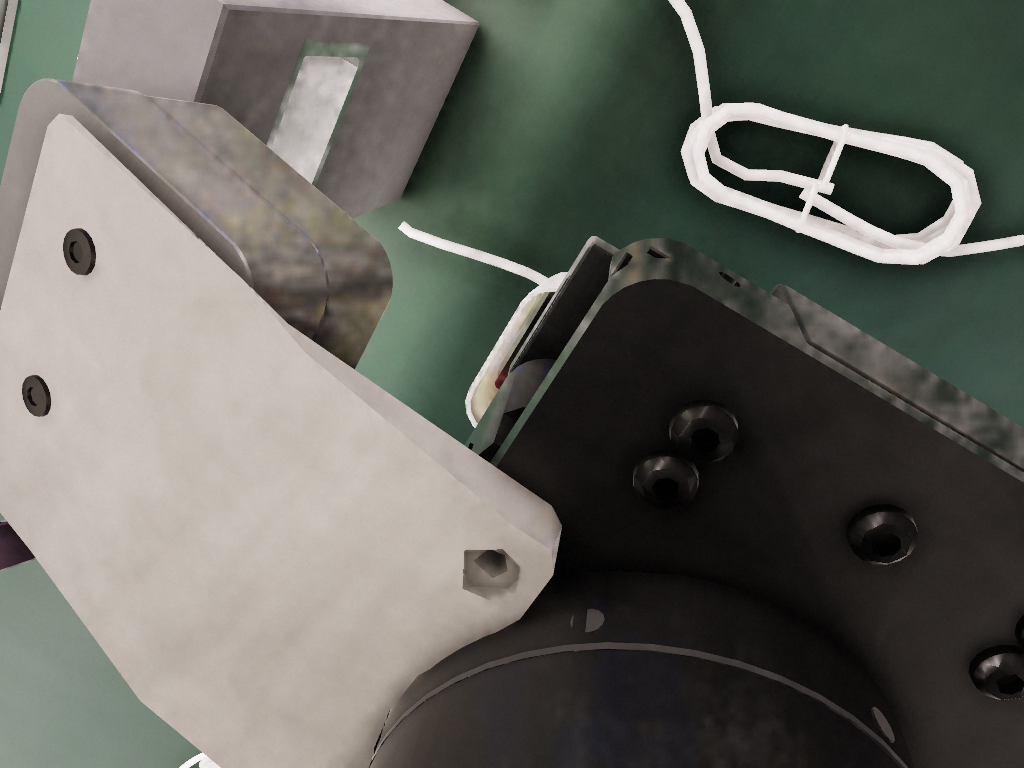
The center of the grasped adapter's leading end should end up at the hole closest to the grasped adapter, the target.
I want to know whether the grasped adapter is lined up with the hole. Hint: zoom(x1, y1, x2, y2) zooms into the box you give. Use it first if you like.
zoom(70, 0, 630, 560)
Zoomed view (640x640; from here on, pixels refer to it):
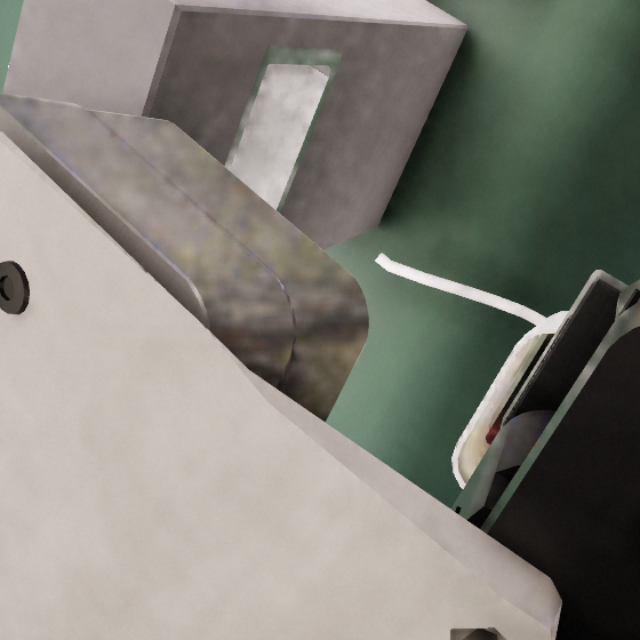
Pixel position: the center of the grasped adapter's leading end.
(499, 380)
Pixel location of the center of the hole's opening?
(269, 153)
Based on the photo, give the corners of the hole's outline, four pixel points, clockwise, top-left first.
(268, 63), (335, 61), (270, 225), (201, 248)
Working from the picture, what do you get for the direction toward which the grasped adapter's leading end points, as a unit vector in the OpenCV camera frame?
[-0.85, -0.53, 0.02]
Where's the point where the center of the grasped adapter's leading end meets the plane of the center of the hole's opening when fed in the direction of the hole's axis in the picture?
(232, 215)
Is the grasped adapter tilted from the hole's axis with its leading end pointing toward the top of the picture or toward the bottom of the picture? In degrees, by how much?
0°
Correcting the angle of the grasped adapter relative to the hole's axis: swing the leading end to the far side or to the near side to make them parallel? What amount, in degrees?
1° to the far side
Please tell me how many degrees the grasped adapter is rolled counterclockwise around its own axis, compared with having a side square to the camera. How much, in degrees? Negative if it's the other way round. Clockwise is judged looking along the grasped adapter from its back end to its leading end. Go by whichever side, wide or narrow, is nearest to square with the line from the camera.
+17
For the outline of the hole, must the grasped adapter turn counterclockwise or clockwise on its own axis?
Counterclockwise
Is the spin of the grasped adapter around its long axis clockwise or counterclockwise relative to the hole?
Clockwise
